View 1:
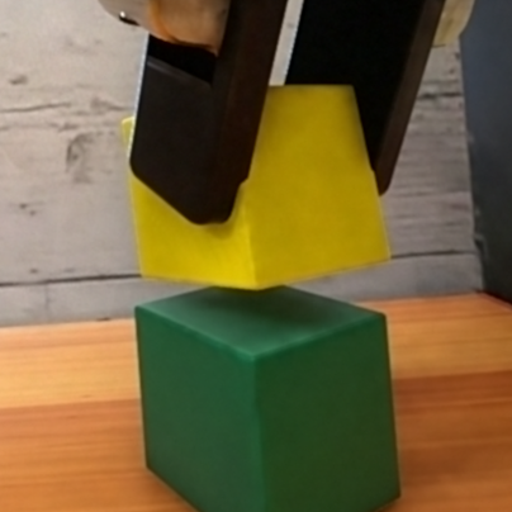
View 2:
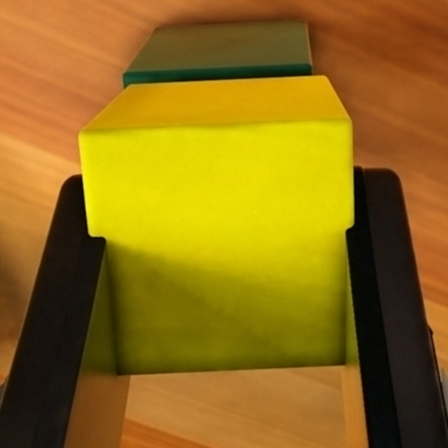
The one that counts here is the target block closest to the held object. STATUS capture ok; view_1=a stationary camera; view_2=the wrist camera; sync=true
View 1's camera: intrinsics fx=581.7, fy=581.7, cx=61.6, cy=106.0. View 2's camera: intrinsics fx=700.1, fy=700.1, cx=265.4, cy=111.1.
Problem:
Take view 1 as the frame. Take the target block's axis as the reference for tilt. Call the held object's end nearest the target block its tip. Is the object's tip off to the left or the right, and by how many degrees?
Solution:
The right, 4.4°
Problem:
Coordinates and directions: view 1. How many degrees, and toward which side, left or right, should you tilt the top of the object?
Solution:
4.4 degrees, right
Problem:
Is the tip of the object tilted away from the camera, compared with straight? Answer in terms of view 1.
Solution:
No
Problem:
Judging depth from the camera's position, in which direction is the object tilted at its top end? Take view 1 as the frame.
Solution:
Away from the camera's position
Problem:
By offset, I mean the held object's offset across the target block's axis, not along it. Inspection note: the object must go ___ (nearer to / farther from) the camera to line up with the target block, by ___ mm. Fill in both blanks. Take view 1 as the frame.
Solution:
Nearer to, 1.2 mm
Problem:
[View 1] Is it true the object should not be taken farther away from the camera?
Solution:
Yes
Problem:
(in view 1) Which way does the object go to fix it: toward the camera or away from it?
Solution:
Toward the camera, 1.2 mm.
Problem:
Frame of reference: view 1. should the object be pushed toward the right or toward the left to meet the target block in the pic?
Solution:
toward the left
